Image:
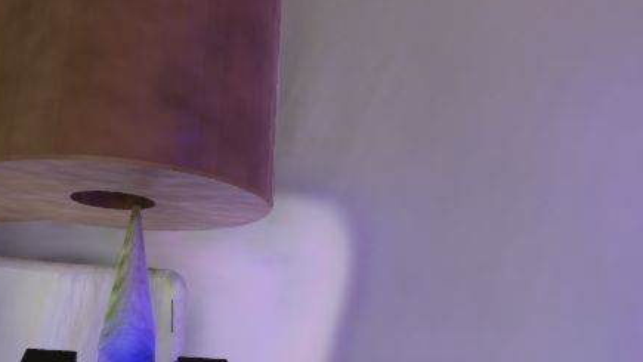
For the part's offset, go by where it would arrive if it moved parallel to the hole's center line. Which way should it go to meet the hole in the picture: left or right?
Left
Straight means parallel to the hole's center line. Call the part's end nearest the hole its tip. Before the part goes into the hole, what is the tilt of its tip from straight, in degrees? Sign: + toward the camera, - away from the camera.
-16°
